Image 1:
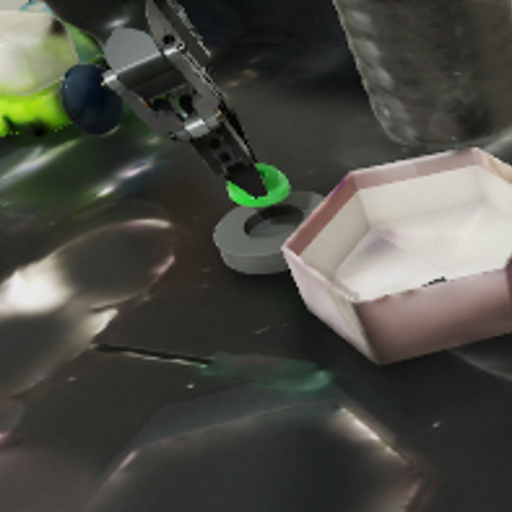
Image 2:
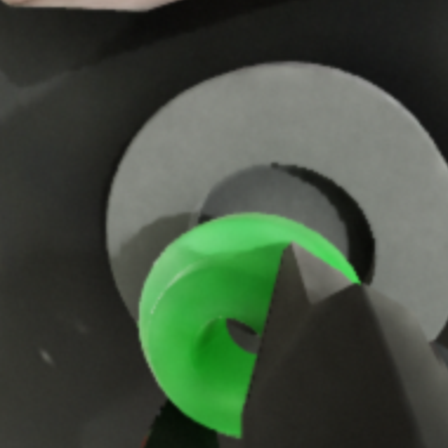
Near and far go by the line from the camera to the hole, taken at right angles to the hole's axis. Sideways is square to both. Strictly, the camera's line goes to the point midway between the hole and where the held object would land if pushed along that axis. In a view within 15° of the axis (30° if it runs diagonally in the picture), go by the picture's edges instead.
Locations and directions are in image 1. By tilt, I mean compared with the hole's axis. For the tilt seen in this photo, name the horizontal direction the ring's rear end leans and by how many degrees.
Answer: Right, 11°
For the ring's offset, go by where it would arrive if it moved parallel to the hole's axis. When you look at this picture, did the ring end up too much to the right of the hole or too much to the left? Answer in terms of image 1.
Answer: left
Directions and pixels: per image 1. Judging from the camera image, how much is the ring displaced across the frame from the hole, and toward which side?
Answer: 1 mm toward the left
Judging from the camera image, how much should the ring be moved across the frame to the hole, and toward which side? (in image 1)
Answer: 1 mm toward the right
